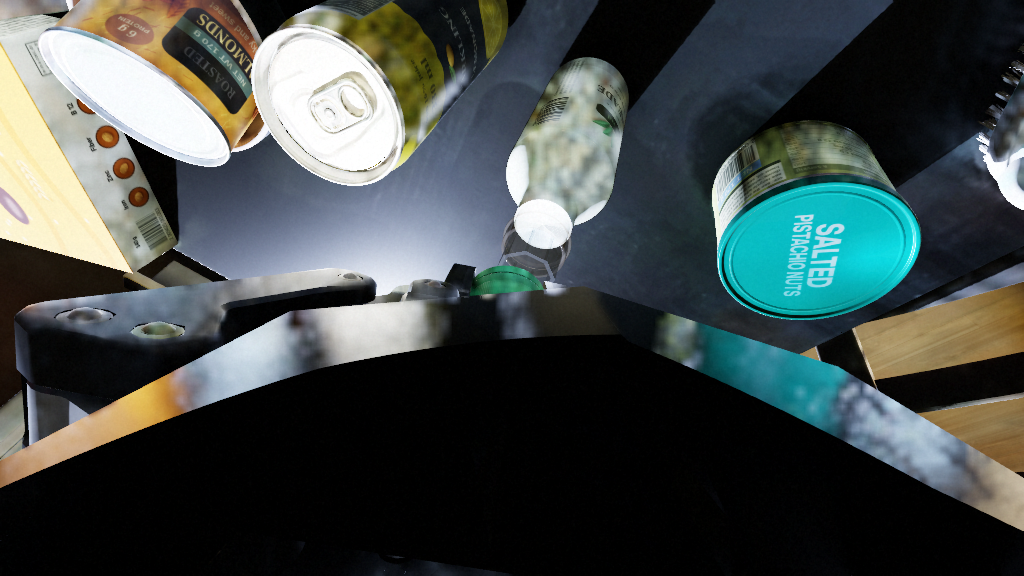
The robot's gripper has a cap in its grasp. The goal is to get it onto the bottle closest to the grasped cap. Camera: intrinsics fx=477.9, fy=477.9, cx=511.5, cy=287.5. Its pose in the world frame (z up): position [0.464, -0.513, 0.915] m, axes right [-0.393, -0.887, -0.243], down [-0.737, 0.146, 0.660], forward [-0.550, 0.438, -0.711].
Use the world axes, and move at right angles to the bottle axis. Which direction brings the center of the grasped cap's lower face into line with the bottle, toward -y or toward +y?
-y
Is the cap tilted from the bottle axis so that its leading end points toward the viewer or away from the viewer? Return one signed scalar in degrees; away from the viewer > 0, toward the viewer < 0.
6
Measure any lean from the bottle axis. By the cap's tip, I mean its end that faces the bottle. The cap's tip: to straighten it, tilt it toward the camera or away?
Toward, by 6°.
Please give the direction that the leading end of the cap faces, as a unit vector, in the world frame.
[0.01, 0.18, -0.98]
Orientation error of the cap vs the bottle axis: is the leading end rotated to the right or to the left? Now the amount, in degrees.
Left, 9 degrees
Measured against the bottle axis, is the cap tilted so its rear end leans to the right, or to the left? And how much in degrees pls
Right, 9 degrees
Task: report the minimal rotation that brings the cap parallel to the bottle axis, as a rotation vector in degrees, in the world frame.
[-10, 1, 0]
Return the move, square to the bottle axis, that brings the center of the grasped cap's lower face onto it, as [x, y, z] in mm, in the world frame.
[-1.8, -2.6, 0.0]
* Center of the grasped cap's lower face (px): (506, 295)
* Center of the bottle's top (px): (524, 274)
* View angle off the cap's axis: 41 degrees
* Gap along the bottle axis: 12 mm
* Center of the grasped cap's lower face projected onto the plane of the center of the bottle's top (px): (515, 271)
